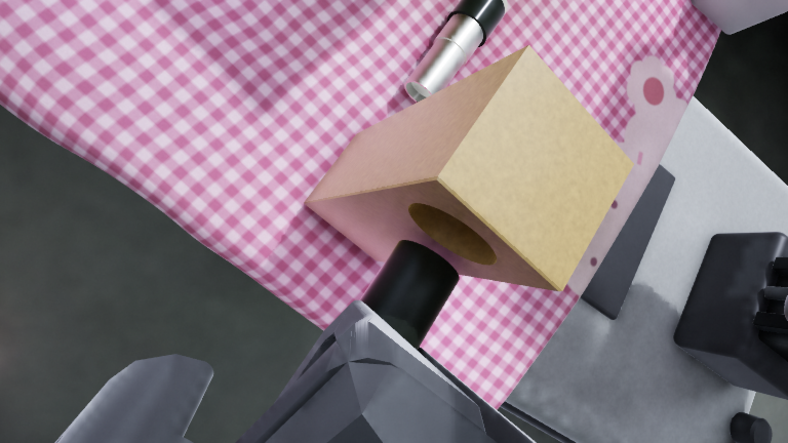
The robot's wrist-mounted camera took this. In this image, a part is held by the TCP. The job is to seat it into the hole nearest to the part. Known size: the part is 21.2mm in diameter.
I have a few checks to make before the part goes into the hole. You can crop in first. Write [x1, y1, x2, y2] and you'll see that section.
[340, 180, 520, 360]
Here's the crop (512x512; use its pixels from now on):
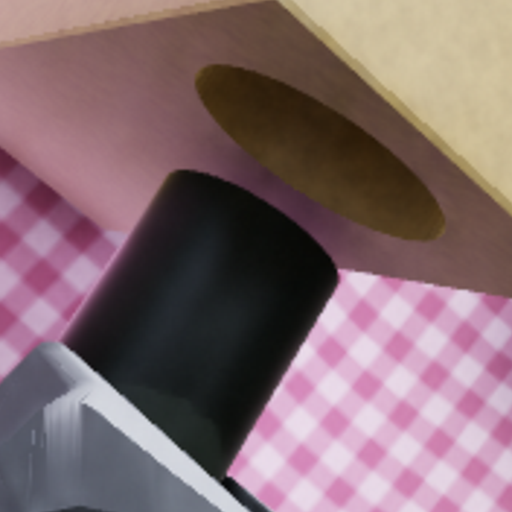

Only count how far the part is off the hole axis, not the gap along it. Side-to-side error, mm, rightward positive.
-1.2 mm

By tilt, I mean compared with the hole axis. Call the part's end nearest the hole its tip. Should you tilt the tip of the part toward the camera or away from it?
toward

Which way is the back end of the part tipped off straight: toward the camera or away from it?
The back end is tipped toward the camera.

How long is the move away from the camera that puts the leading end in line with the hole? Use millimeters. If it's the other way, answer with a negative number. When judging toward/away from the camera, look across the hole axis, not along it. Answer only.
-21.4

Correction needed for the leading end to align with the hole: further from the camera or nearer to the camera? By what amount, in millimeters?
21.4 mm nearer
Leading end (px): (250, 232)
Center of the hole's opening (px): (316, 155)
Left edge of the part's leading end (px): (165, 177)
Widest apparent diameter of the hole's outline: 293 px
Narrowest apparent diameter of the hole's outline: 87 px
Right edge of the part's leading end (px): (336, 287)
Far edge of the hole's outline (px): (294, 188)
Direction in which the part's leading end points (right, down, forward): [0.53, -0.77, 0.35]
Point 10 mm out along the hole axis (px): (257, 245)
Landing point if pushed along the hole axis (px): (272, 199)
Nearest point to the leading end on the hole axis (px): (291, 194)
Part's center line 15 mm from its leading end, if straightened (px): (171, 352)
